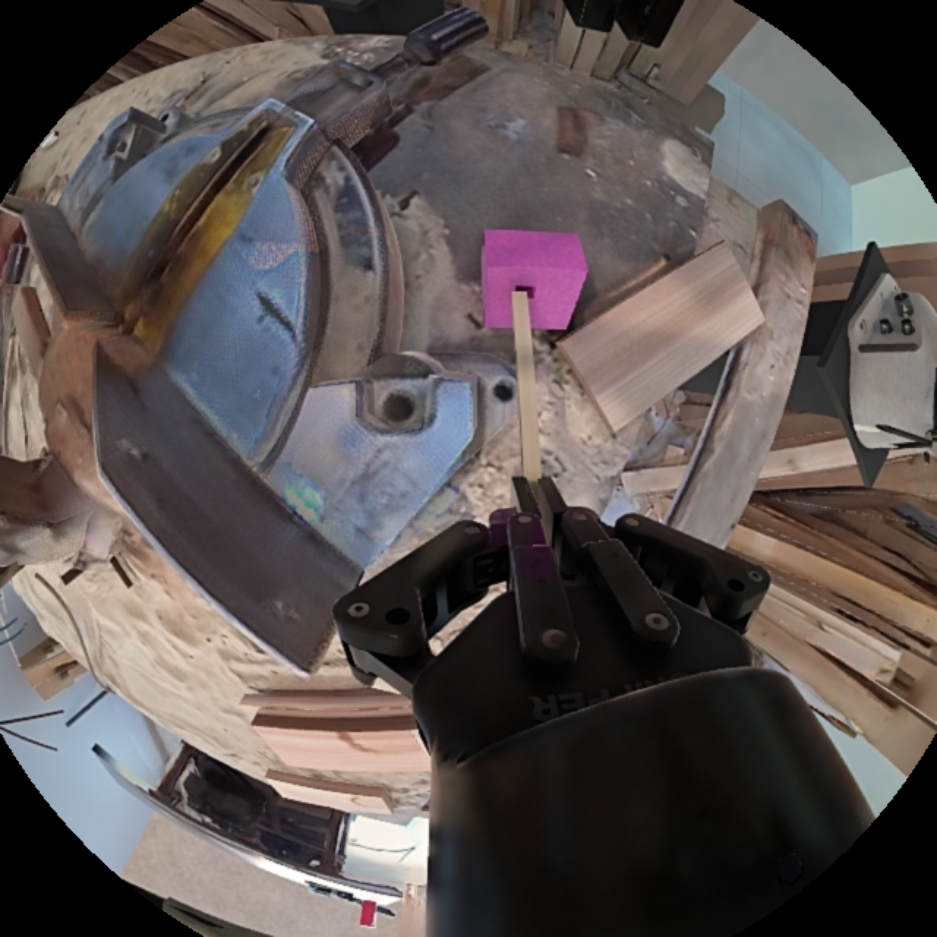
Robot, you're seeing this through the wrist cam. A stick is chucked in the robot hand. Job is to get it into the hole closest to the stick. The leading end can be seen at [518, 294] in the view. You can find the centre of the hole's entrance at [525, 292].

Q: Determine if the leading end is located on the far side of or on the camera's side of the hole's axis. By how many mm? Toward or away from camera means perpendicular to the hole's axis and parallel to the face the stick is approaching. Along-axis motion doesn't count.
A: 3.4 mm to the camera's side
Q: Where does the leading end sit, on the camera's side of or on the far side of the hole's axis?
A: Camera's side
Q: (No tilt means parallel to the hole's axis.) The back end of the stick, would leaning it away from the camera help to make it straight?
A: No
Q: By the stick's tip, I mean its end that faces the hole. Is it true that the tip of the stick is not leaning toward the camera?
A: No
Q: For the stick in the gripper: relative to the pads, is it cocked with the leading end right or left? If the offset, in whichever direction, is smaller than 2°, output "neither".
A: neither
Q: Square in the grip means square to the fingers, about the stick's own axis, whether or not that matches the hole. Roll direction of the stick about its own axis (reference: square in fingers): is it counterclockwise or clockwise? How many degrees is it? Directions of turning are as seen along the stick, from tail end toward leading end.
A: Unclear from this view: probably between 23° clockwise and 14° counterclockwise. A closer look or another angle would help.
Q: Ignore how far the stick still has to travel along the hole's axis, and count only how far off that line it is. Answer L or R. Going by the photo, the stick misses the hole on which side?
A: L
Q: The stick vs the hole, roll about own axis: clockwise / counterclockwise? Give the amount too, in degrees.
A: Hard to tell from this view: probably between 18° clockwise and 19° counterclockwise. I'd look again from closer, or from another side.
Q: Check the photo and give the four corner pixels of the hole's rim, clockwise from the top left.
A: [515, 285], [536, 286], [533, 298], [514, 297]
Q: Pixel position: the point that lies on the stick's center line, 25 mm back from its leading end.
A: [522, 334]
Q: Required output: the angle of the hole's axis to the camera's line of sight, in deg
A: 49
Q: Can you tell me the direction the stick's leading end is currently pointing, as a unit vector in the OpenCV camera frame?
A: [-0.02, -0.99, 0.14]
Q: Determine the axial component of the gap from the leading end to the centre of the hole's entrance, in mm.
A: 4.5
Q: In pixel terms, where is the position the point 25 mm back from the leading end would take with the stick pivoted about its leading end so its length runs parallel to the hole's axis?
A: [522, 332]
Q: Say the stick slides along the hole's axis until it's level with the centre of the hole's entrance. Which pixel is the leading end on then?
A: [517, 288]
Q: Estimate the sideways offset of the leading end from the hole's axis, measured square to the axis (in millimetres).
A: 5.0
